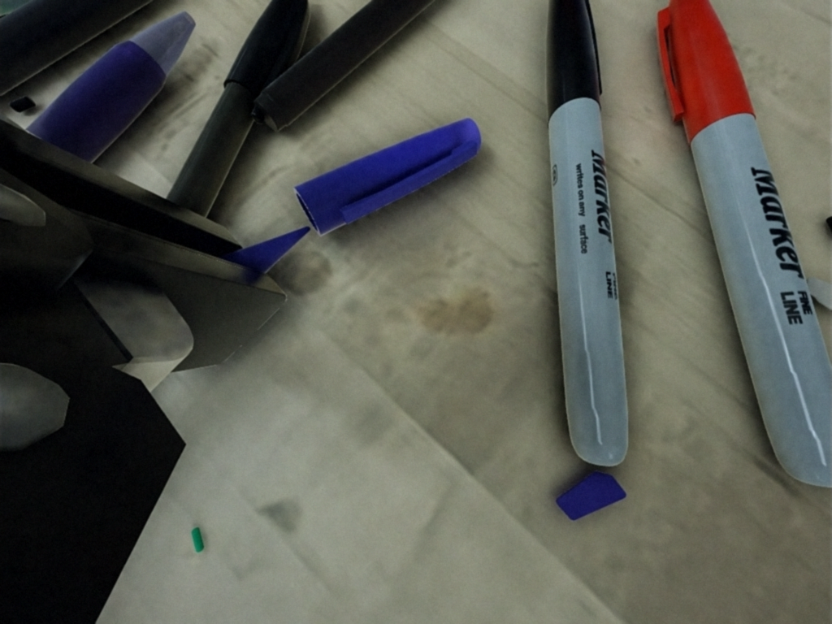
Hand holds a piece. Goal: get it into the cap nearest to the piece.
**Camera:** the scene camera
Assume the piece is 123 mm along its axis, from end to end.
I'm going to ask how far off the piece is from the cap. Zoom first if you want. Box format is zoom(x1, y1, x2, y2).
zoom(220, 150, 370, 300)
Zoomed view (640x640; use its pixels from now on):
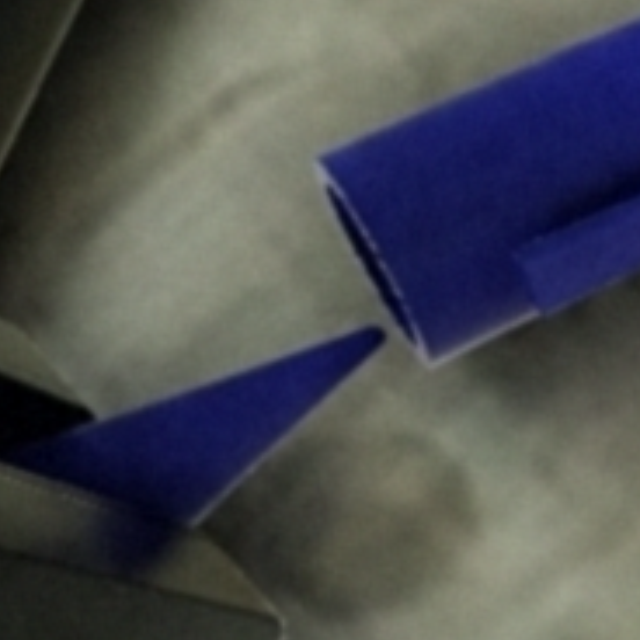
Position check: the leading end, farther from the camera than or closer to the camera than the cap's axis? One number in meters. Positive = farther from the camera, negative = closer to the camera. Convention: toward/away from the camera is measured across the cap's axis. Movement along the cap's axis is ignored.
0.0017
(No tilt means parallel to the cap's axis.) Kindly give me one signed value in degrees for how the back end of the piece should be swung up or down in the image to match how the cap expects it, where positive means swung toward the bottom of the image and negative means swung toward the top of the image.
-5°
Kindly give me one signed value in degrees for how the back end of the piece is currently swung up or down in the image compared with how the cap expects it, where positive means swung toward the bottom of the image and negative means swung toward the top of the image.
+5°
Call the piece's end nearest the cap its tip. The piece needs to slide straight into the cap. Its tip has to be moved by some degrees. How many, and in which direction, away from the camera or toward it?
12 degrees, toward the camera.
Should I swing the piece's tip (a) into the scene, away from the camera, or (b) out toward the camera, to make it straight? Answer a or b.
b
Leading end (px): [382, 331]
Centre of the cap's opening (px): [372, 267]
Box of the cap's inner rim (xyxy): [325, 181, 418, 347]
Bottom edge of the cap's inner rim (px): [417, 348]
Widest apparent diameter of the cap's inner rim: 189 px
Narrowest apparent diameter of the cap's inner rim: 17 px
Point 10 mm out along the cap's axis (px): [197, 348]
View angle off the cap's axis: 85°
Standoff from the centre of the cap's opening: 0.0011 m
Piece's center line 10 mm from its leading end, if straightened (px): [213, 412]
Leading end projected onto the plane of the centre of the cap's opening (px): [400, 323]
